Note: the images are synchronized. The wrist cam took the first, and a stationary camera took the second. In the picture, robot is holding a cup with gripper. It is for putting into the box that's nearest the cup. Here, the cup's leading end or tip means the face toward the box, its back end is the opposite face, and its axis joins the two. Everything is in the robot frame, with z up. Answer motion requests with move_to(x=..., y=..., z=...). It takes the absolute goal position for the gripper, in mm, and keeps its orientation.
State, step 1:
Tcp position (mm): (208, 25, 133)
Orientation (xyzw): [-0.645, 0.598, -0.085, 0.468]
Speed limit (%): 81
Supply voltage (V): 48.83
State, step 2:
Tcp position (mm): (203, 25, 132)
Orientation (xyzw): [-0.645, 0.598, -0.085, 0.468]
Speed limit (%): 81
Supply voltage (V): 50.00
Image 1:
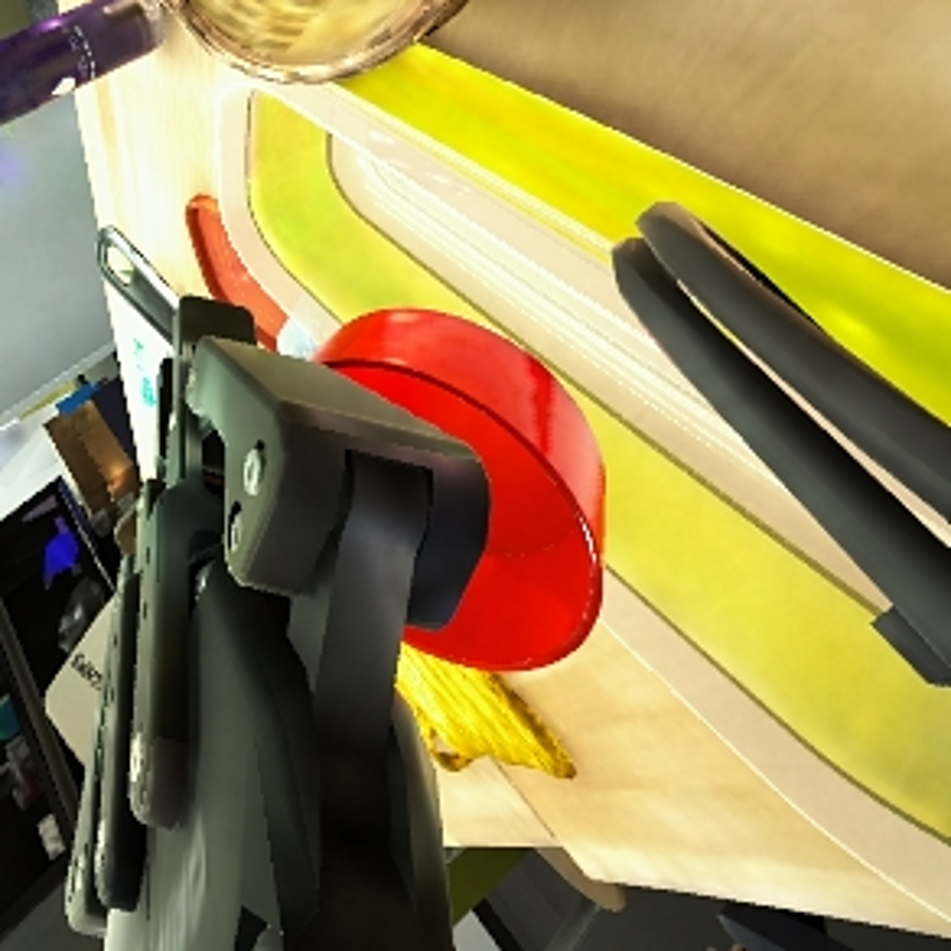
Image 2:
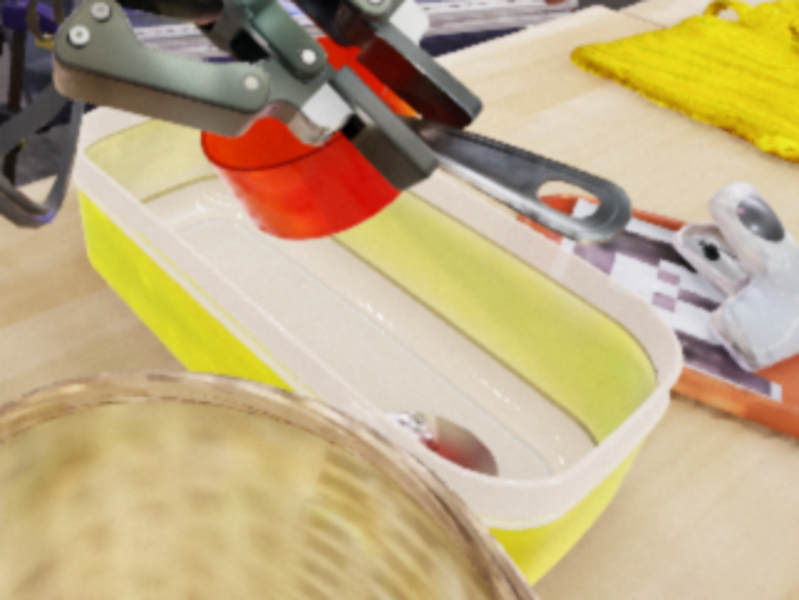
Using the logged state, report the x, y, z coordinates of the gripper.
(203, 25, 132)
